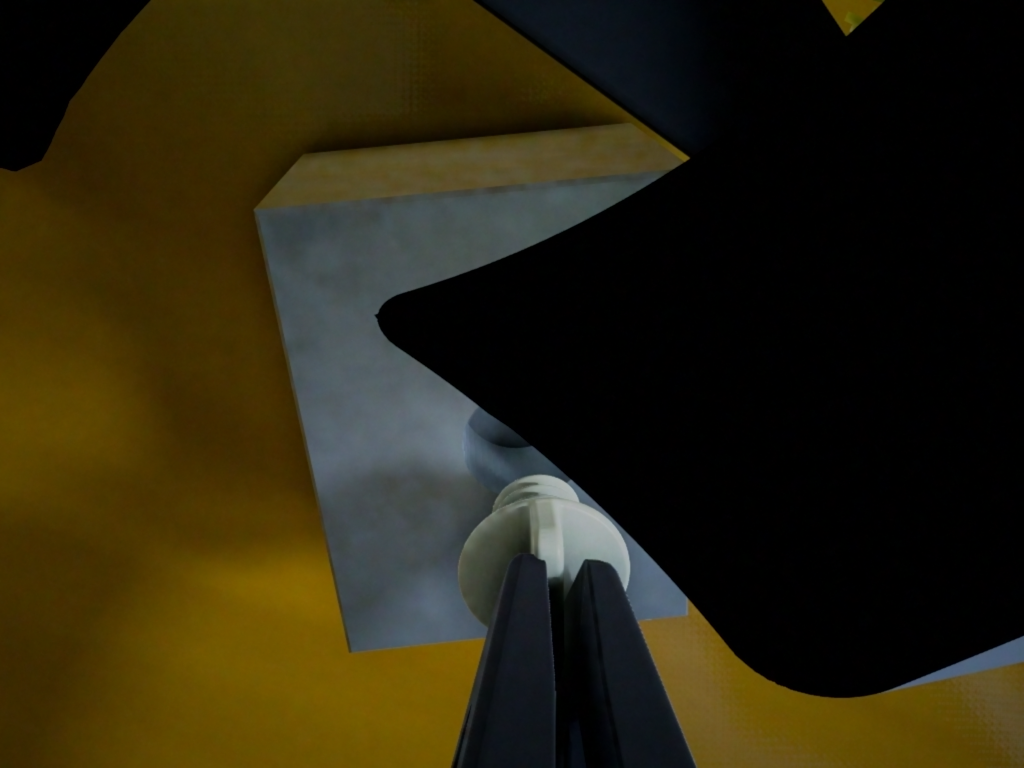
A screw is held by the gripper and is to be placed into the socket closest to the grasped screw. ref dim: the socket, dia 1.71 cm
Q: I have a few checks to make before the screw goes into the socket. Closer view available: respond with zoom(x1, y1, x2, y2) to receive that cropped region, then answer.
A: zoom(320, 338, 750, 768)
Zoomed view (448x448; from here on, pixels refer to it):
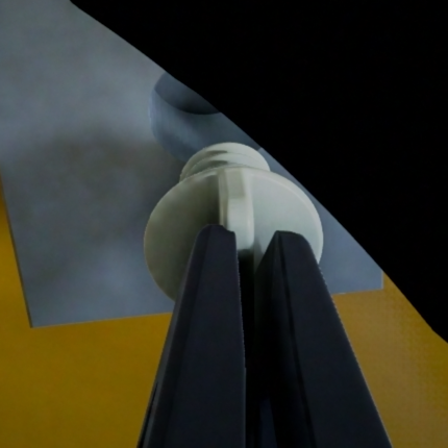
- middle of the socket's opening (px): (214, 110)
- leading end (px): (225, 176)
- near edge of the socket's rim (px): (204, 51)
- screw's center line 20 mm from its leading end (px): (239, 273)
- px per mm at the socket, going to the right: 7.8
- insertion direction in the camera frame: [-0.07, -0.42, 0.90]
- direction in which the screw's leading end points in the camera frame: [-0.05, -0.39, 0.92]
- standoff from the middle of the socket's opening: 3.5 mm
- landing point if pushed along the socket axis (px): (223, 161)

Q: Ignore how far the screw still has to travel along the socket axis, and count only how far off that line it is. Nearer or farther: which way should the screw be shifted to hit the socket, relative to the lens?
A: Nearer

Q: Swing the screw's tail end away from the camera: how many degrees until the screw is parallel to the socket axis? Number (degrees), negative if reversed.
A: 3

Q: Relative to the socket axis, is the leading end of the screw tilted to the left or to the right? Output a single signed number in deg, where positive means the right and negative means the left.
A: 1
